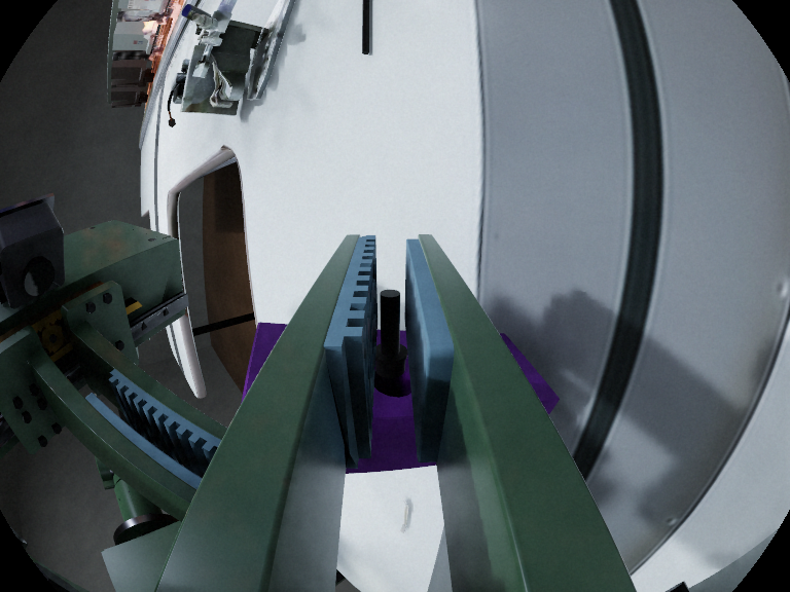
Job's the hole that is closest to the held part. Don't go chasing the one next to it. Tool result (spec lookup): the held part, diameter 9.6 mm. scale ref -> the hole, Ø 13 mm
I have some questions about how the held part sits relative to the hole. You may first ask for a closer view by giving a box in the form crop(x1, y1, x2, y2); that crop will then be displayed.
crop(300, 210, 480, 390)
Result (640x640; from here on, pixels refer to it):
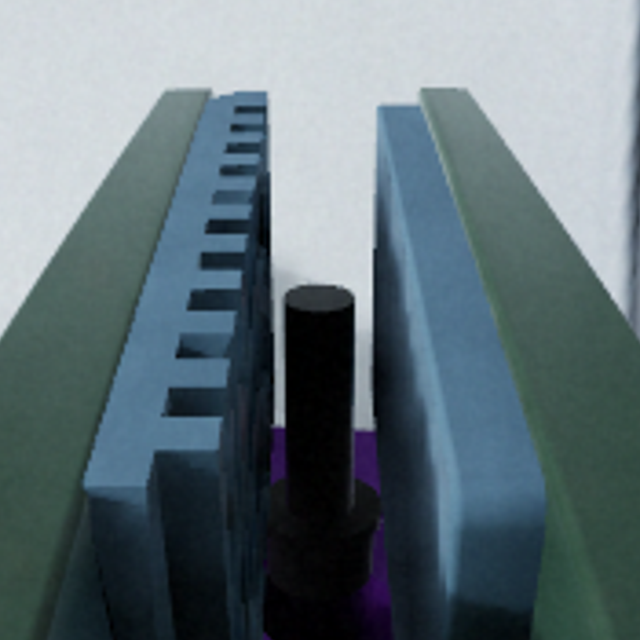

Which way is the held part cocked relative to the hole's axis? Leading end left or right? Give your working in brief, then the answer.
Leading end at (319, 567)
20 mm back along its center line: (319, 336)
If it were straight, that would be at (377, 348)
The difference has a component of 59.5 px left
At about 14.41 px/mm, that's 59.5 / 14.41 = 4.1 mm
Its rear end leans asin(4.1 / 20) = 12° that way, so its leading end points right
So: Right
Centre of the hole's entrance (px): (330, 610)
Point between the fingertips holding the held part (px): (316, 252)
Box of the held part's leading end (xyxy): [267, 537, 371, 600]
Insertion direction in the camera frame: [-0.21, 0.88, 0.43]
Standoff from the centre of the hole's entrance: 4.3 mm
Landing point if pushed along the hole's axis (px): (309, 606)
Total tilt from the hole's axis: 12°
